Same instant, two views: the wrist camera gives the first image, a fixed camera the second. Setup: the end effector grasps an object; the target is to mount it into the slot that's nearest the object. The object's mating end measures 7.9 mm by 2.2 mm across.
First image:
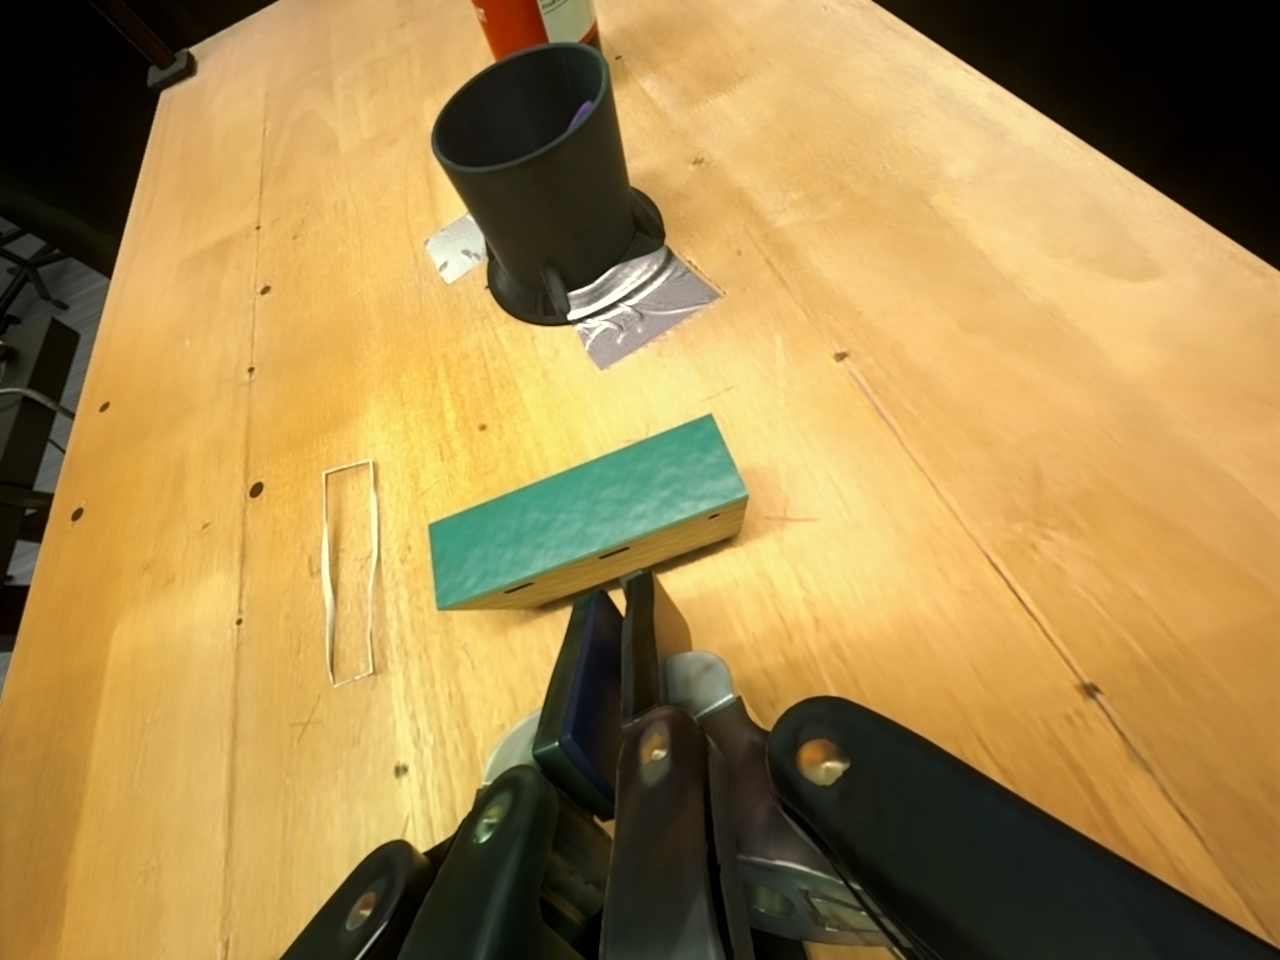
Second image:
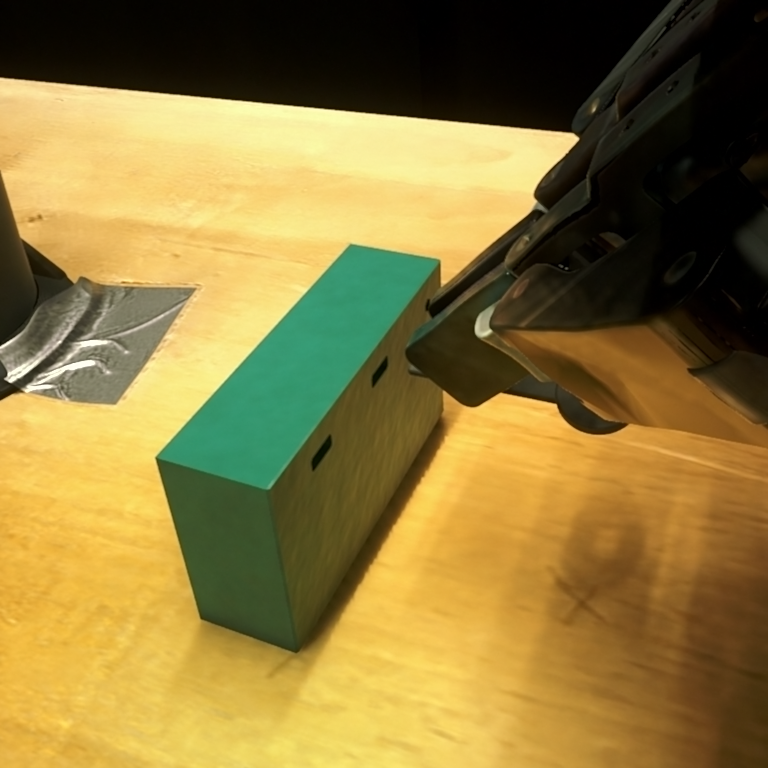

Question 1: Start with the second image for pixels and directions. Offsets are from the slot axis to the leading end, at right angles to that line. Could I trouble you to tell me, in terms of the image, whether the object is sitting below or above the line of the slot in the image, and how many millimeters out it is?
Above, 5 mm

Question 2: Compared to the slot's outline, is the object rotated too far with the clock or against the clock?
against

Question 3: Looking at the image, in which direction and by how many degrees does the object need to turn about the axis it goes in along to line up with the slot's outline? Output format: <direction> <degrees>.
clockwise 22

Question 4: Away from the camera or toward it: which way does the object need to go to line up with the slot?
toward

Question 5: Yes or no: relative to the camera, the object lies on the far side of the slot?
Yes
